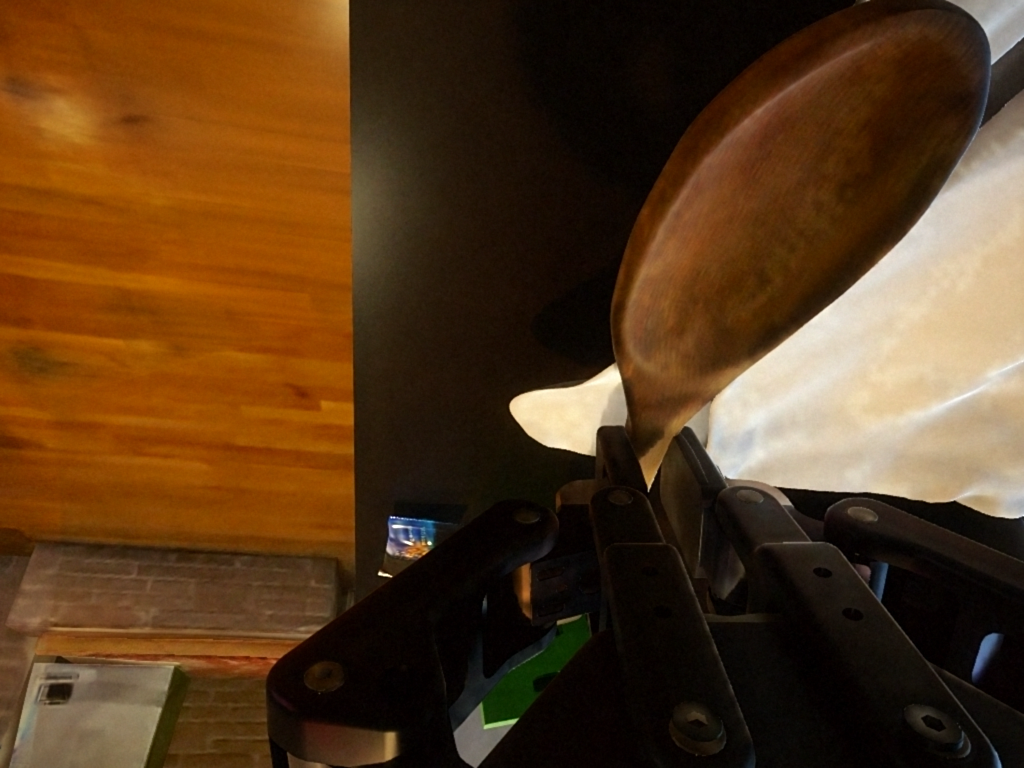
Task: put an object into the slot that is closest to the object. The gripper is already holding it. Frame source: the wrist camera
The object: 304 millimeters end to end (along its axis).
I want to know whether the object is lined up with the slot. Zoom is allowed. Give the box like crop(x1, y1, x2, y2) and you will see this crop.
crop(490, 570, 600, 680)
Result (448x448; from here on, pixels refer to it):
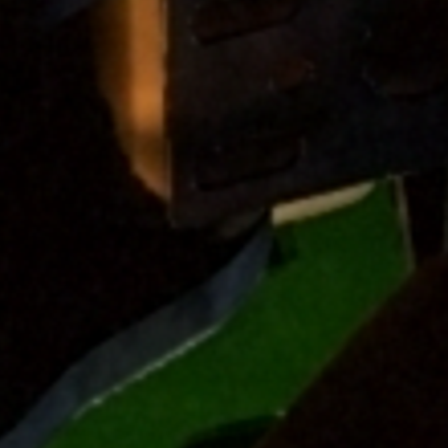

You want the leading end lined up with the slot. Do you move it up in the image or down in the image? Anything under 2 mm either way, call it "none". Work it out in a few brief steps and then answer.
Leading end at [275, 194], slot at [216, 245]
Gap along the axis ≈ 70.2 mm
Pushed straight in, it lands at [210, 304]
Its miss has a component of 59.3 px down in the image
Scale that way ≈ 7.12 px/mm
Offset = 59.3 / 7.12 = 8.3 mm
Answer: up

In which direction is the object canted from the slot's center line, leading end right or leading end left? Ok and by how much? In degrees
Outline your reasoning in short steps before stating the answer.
Leading end at [275, 194]
10 mm back along its center line: [284, 176]
If it were straight, that would be at [286, 175]
The difference has a component of 1.6 px left
At about 8.15 px/mm, that's 1.6 / 8.15 = 0.2 mm
Its back end leans asin(0.2 / 10) = 1° that way, so its leading end points right
Answer: right, 1°

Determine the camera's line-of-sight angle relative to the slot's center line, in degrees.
13°

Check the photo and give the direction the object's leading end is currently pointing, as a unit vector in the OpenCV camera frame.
[-0.06, 0.53, 0.84]

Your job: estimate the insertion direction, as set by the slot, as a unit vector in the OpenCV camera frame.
[-0.08, 0.54, 0.84]

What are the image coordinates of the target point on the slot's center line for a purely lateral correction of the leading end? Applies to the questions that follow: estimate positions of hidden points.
[281, 126]
